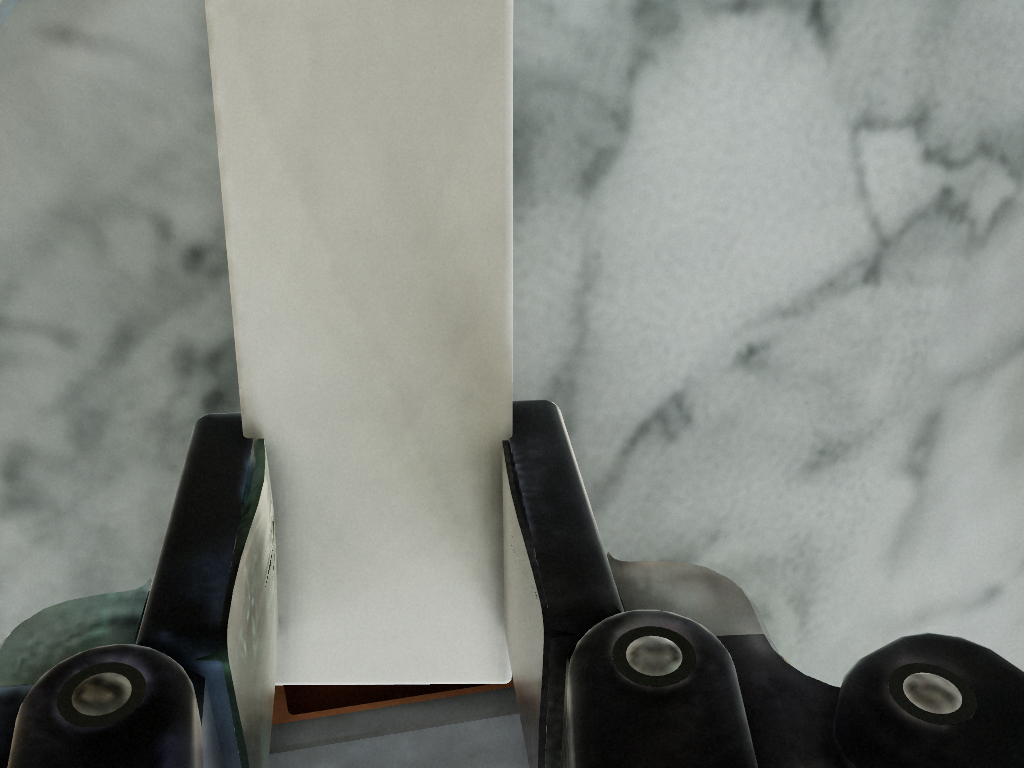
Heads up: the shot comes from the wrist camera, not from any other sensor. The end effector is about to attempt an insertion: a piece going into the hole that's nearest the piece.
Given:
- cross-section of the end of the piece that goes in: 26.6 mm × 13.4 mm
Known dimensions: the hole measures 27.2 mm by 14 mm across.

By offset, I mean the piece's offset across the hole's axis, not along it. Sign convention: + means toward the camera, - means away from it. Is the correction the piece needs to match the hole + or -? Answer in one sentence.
The correction is -.

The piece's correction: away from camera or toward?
Away from the camera.

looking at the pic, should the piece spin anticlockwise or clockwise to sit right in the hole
anticlockwise

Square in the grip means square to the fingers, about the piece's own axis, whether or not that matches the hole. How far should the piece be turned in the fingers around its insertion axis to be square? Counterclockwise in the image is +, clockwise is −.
6°
